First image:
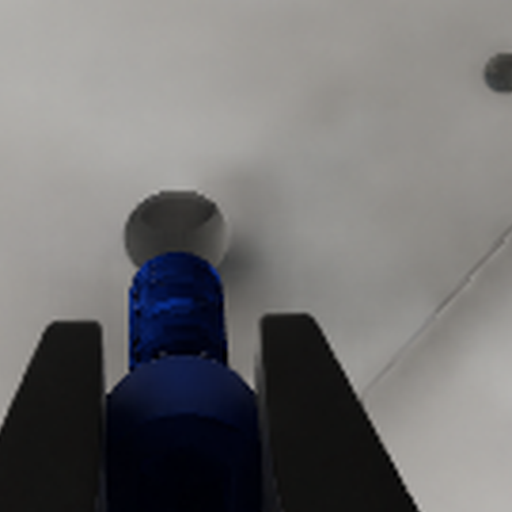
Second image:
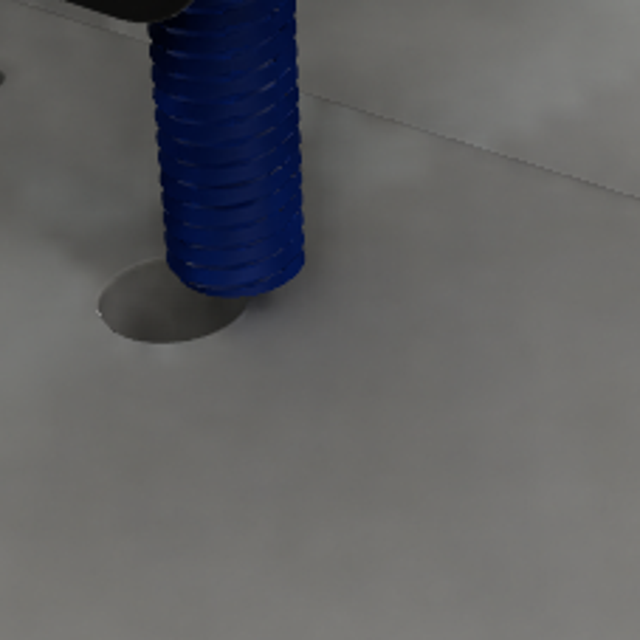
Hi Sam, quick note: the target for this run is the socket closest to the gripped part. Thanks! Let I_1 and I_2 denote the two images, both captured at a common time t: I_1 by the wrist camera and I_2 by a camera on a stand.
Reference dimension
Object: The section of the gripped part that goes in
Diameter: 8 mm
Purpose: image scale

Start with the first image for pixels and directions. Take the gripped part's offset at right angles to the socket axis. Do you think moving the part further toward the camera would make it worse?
No

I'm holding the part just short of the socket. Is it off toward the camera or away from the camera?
It's off away from the camera.
